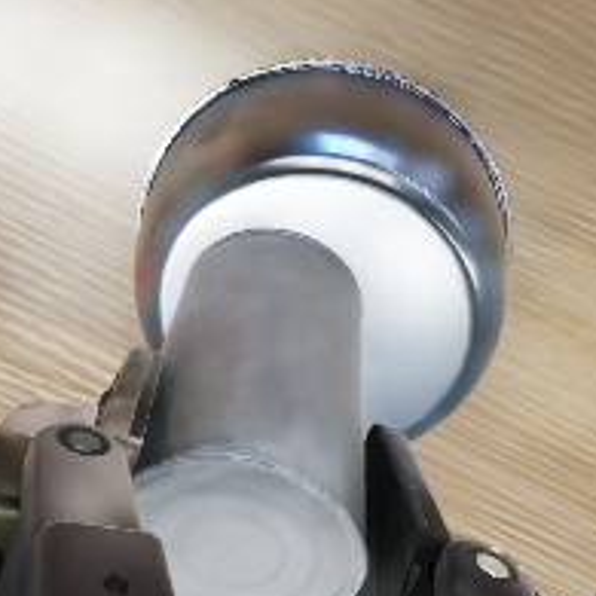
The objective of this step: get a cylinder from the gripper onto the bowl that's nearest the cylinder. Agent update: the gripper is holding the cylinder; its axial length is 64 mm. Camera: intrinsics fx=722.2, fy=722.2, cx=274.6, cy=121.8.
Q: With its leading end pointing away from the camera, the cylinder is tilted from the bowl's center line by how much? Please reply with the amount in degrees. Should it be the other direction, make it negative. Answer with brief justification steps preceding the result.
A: Leading end at [272, 303]
50 mm back along its center line: [242, 483]
If it were straight, that would be at [243, 452]
The difference has a component of 33.2 px away from the camera
At about 4.82 px/mm, that's 33.2 / 4.82 = 6.9 mm
Its tail end leans asin(6.9 / 50) = 8° that way, so its leading end points towards the camera
So: -8

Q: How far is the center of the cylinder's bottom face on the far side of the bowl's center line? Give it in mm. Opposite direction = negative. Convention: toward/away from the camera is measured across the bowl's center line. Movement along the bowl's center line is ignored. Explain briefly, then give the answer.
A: Leading end at [272, 303], bowl at [314, 322]
Gap along the axis ≈ 11.0 mm
Pushed straight on, it lands at [276, 281]
Its miss has a component of 35.3 px towards the camera
Scale that way ≈ 3.53 px/mm
Offset = 35.3 / 3.53 = 10.0 mm
So: -10.0

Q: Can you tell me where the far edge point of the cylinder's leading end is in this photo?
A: [264, 373]

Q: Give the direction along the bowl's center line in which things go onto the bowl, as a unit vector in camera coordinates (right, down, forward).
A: [0.09, -0.26, 0.96]

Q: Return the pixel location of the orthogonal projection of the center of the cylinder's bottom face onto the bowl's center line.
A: [312, 347]
